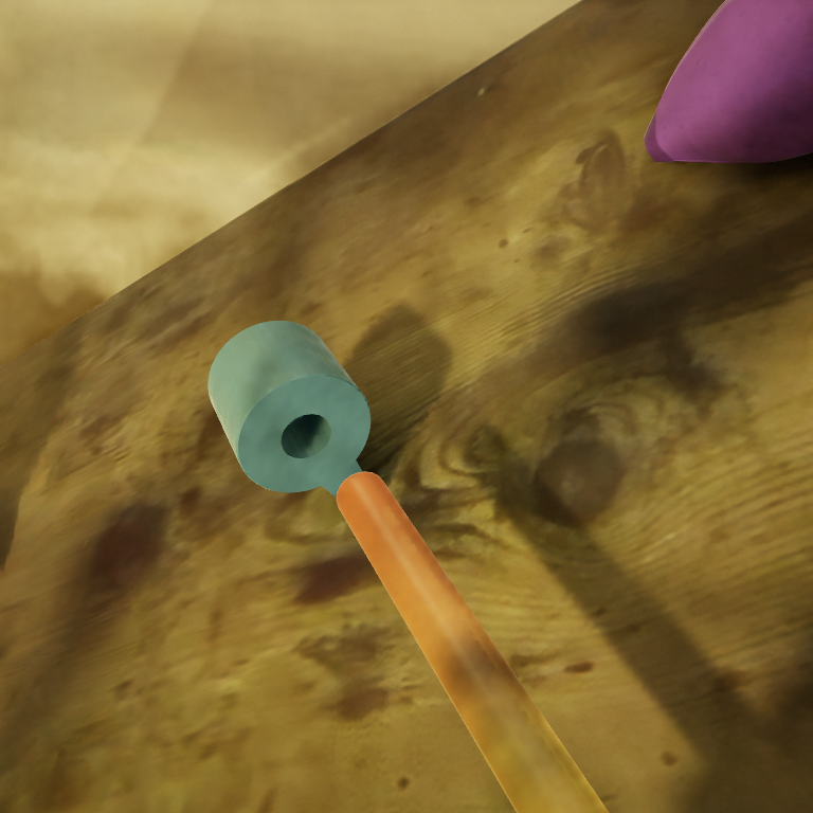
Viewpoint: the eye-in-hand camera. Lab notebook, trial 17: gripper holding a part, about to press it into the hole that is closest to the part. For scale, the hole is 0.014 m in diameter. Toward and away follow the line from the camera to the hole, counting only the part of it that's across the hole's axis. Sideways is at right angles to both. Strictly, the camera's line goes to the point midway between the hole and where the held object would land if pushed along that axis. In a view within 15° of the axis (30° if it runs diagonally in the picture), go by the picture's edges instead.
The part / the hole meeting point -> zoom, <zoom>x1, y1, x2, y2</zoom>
<zoom>210, 270, 580, 640</zoom>
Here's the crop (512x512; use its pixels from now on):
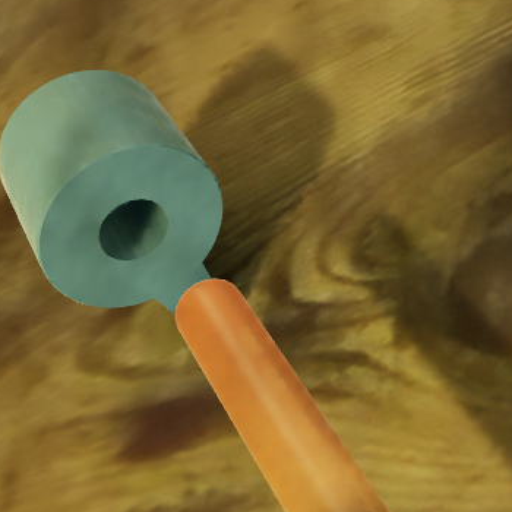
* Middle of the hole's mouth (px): (133, 230)
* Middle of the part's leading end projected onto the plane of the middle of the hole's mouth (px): (140, 200)
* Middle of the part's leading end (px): (203, 300)
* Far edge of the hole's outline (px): (148, 253)
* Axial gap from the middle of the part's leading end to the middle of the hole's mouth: 32.4 mm
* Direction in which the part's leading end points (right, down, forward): [-0.42, -0.52, 0.74]
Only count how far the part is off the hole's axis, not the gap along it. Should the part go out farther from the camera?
Yes
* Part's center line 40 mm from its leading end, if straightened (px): (308, 467)
